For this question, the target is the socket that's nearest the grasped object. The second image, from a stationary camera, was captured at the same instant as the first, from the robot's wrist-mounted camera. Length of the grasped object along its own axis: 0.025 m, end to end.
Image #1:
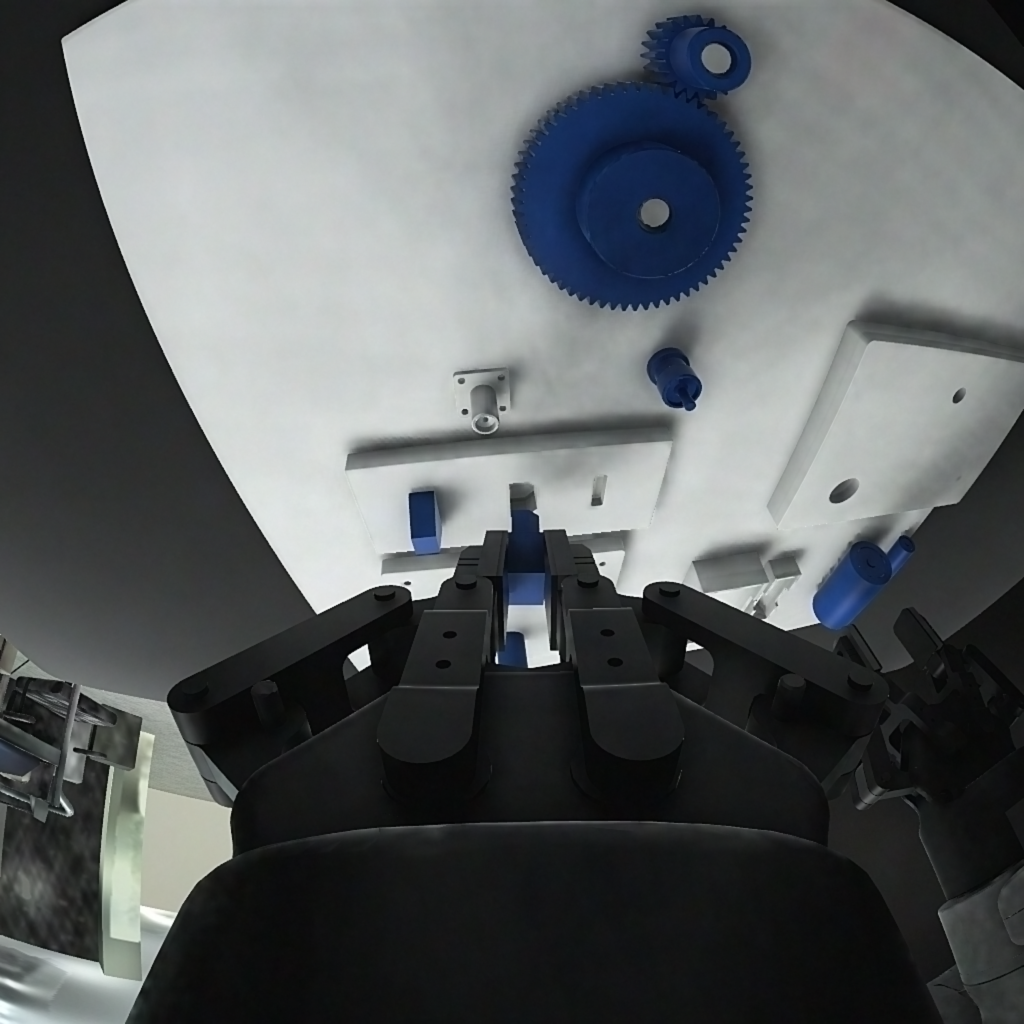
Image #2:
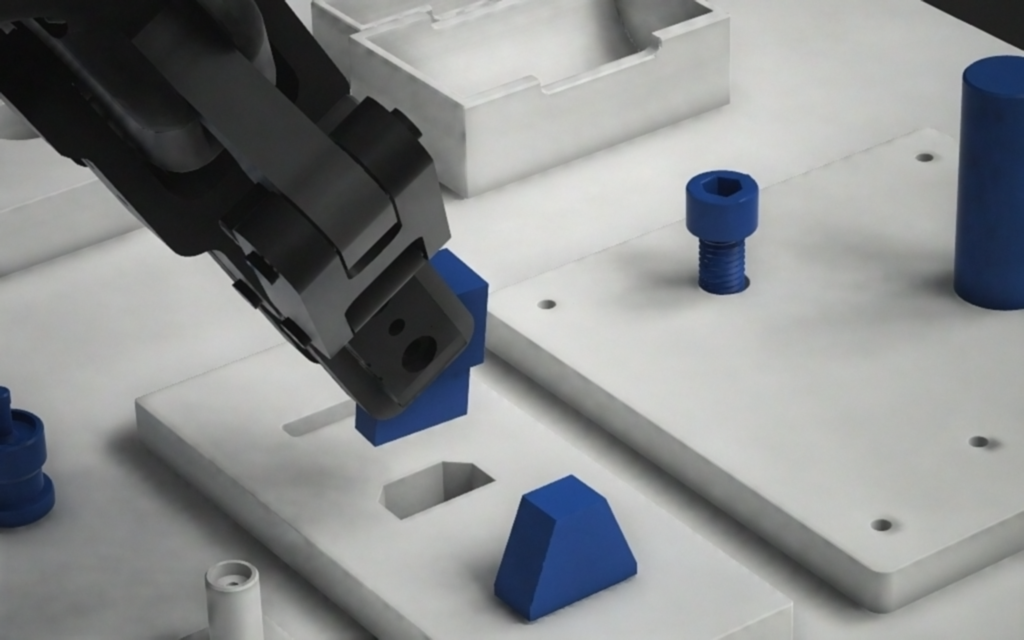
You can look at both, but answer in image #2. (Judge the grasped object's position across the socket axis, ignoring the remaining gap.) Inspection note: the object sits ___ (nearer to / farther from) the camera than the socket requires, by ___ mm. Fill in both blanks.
Nearer to, 4 mm

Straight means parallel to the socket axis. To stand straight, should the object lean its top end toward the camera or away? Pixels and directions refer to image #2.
away

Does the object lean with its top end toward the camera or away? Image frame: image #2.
toward

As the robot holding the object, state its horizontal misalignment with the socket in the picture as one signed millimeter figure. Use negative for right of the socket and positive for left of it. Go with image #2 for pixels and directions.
+4 mm

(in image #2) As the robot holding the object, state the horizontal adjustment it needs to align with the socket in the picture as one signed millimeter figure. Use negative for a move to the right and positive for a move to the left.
-4 mm

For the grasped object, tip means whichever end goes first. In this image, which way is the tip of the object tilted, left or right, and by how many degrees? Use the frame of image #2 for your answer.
Left, 5 degrees
